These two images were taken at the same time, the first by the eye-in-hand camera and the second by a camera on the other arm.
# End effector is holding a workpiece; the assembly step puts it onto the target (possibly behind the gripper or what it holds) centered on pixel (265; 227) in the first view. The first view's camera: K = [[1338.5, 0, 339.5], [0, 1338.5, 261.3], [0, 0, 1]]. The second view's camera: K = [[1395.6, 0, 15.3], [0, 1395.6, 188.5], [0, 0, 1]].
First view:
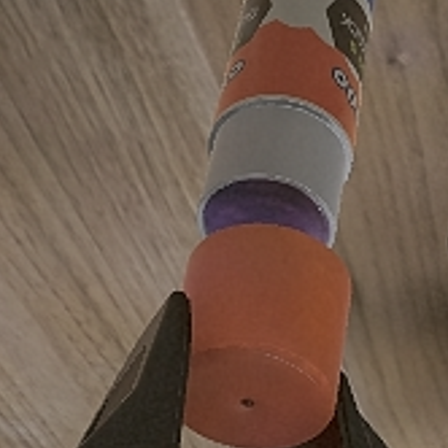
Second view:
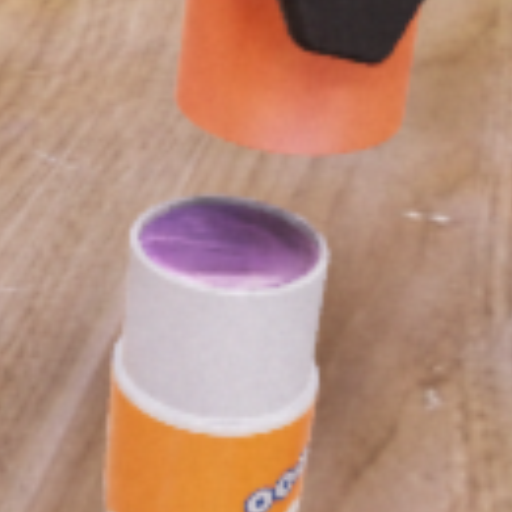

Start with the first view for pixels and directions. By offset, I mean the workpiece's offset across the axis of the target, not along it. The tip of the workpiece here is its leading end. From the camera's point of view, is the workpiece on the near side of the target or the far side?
The near side.
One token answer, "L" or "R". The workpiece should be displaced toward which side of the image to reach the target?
L
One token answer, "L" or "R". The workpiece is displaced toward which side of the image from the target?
R
